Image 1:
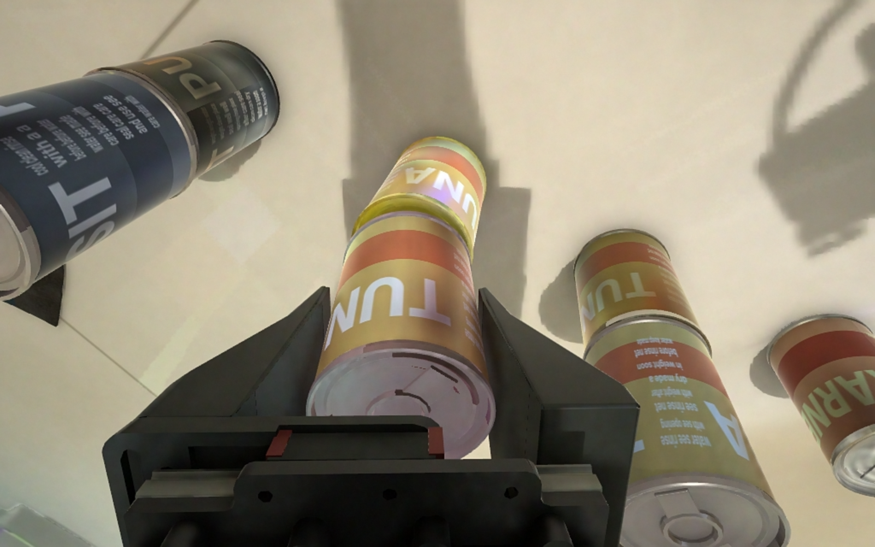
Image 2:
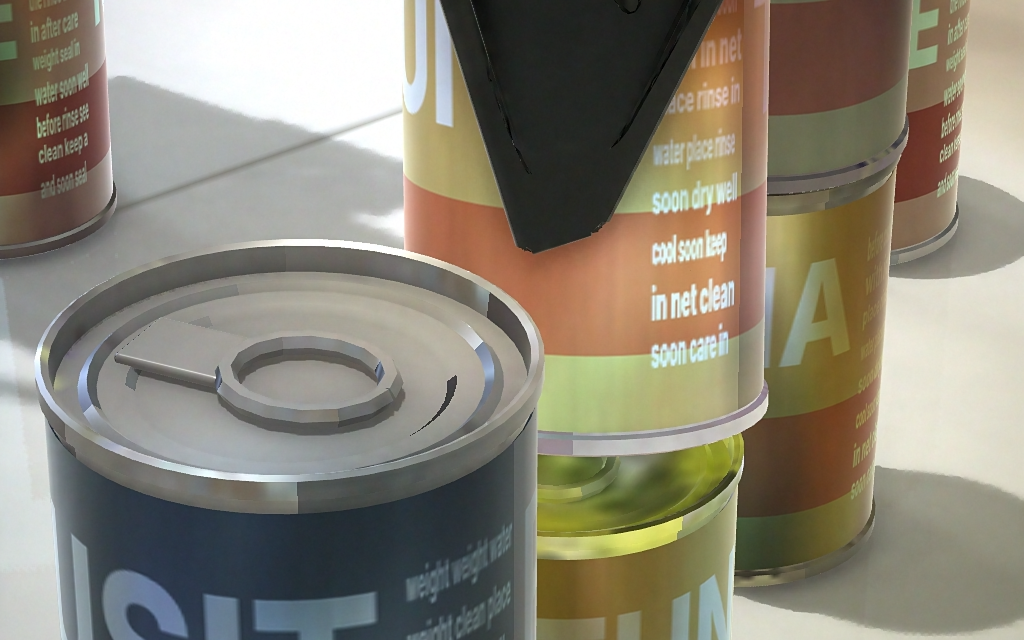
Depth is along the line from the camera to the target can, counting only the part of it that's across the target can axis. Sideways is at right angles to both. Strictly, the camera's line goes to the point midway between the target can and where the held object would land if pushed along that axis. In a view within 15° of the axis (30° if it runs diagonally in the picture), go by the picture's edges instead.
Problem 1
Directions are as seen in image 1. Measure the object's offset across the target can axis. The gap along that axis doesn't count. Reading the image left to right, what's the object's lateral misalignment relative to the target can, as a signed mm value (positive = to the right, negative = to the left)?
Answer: +1 mm
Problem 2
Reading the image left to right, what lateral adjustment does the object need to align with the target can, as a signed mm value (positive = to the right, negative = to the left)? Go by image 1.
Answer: -1 mm
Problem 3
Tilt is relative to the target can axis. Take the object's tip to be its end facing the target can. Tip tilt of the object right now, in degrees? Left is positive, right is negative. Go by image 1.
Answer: +11.5°
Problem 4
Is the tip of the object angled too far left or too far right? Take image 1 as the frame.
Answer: Too far left
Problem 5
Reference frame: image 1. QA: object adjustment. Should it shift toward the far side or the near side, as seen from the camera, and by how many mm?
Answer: Near side, 3 mm
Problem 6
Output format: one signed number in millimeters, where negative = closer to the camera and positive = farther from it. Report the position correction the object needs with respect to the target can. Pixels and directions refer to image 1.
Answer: -3
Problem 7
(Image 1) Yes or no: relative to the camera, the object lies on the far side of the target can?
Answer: Yes
